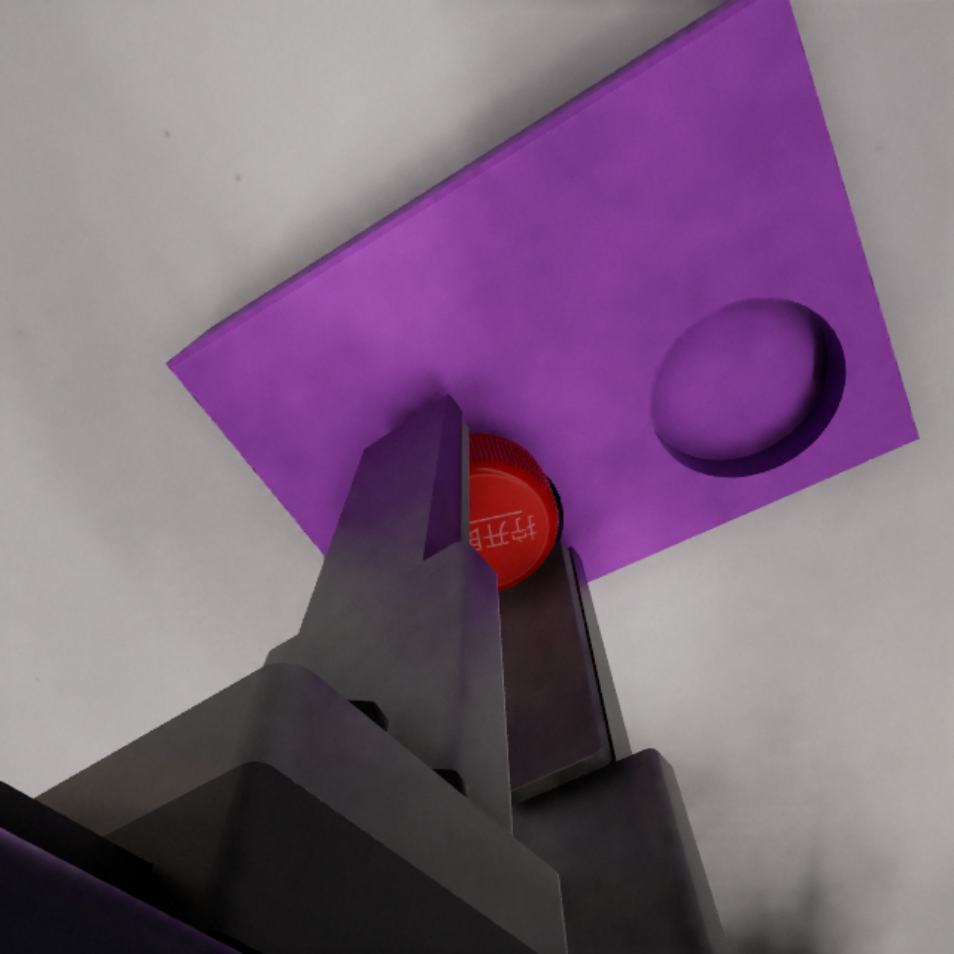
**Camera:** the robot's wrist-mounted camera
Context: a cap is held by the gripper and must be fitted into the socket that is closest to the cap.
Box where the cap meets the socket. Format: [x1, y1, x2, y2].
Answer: [300, 260, 690, 650]
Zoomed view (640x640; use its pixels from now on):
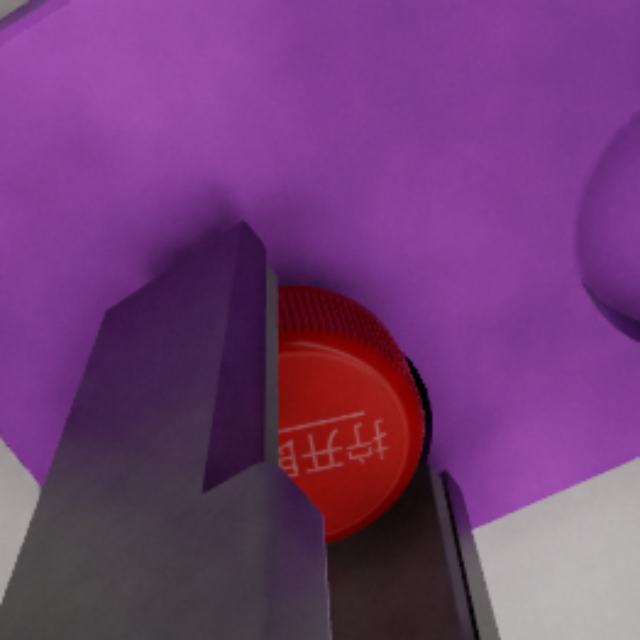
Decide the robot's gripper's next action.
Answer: Tilt the cap's back end 8 degrees left, pivoting on its leading end. Move the cap 6.4 mm away from the camera. Then push it straight in.
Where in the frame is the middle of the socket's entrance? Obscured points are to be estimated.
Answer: [291, 431]
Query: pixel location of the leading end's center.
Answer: [285, 395]
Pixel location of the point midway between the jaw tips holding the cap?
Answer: [294, 407]
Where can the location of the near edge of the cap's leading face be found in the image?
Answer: [288, 282]
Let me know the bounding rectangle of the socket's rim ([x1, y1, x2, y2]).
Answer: [151, 304, 432, 544]
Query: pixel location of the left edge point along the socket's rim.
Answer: [150, 427]
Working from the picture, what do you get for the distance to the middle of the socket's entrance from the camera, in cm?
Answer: 14.0 cm
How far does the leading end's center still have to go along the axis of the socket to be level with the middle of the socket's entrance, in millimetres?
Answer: 2.1 mm
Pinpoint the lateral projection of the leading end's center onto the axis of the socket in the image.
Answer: [291, 440]
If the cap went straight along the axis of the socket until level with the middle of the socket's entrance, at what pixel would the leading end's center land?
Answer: [285, 387]
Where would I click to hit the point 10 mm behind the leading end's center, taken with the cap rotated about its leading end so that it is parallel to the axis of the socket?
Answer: [283, 440]
